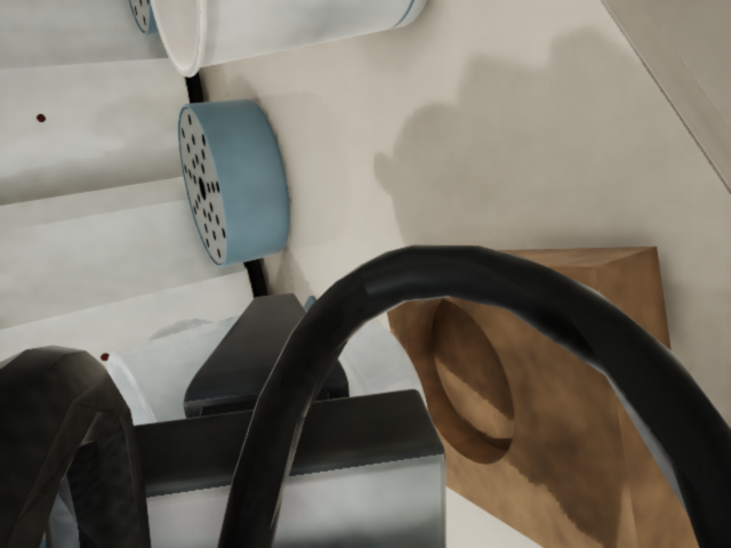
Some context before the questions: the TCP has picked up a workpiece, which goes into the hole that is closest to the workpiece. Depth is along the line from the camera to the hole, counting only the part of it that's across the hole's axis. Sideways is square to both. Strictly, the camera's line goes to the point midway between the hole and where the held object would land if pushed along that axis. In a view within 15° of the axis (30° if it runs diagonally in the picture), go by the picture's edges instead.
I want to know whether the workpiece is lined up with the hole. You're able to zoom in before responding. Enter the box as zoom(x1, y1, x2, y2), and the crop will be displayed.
zoom(210, 128, 630, 548)
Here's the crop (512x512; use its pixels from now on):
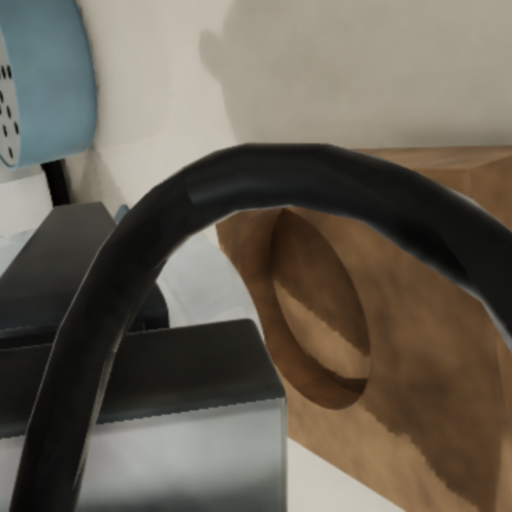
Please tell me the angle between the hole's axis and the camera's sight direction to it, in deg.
59
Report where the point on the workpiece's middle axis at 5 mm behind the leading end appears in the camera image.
(188, 322)
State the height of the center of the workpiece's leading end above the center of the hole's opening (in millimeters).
32.8
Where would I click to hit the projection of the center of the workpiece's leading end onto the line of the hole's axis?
(202, 345)
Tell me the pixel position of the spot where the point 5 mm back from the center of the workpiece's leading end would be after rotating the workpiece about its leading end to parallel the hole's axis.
(187, 321)
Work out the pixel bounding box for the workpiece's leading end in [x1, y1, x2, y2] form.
[148, 220, 269, 409]
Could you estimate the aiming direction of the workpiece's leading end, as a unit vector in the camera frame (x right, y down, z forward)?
[0.80, -0.26, 0.53]
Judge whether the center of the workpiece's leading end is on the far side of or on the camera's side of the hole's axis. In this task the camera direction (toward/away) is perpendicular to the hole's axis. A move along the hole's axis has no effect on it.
Camera's side
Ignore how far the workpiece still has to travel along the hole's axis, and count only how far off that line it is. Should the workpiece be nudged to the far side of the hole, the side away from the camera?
Yes
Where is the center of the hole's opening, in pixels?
(297, 307)
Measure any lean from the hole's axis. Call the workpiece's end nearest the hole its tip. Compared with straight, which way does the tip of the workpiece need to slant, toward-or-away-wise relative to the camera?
Toward the camera
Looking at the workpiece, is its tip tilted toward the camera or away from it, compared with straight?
away
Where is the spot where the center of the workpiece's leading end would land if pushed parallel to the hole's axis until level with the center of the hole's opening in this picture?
(300, 278)
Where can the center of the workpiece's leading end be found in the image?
(203, 315)
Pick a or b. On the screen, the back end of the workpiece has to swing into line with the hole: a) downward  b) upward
b
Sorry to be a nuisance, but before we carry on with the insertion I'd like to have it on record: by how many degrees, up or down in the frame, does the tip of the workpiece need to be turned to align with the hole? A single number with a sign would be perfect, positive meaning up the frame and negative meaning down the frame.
-4°
